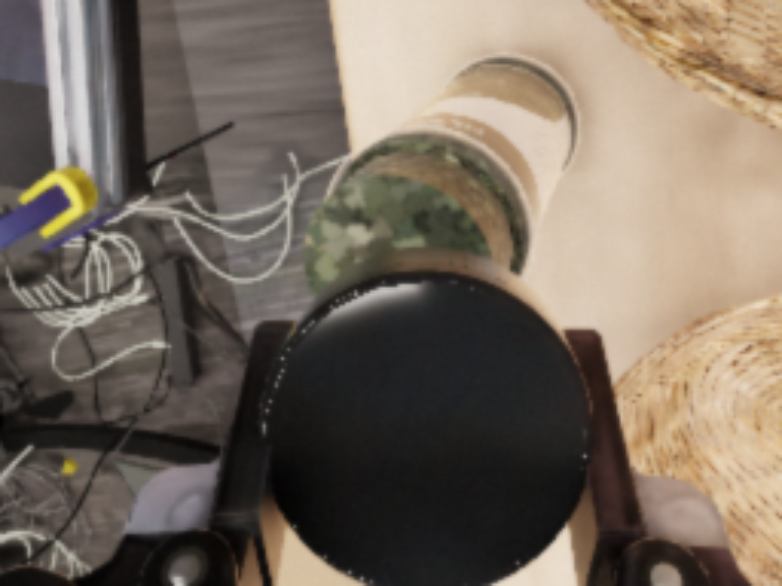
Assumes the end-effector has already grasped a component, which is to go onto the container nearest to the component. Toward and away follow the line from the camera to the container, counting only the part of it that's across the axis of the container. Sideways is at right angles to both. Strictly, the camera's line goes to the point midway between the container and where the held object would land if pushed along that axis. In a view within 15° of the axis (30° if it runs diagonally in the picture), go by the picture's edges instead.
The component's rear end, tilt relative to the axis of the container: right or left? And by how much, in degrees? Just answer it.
right, 7 degrees
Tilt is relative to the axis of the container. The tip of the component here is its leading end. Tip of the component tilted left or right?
Left
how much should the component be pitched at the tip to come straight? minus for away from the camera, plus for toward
+19°
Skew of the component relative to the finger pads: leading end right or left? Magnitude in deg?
right, 1 degree
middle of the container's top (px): (396, 271)
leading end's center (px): (427, 389)
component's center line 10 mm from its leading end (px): (426, 412)
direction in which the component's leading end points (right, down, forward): [0.03, -0.07, 1.00]
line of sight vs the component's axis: 20 degrees
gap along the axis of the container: 27 mm
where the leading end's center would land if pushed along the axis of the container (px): (465, 315)
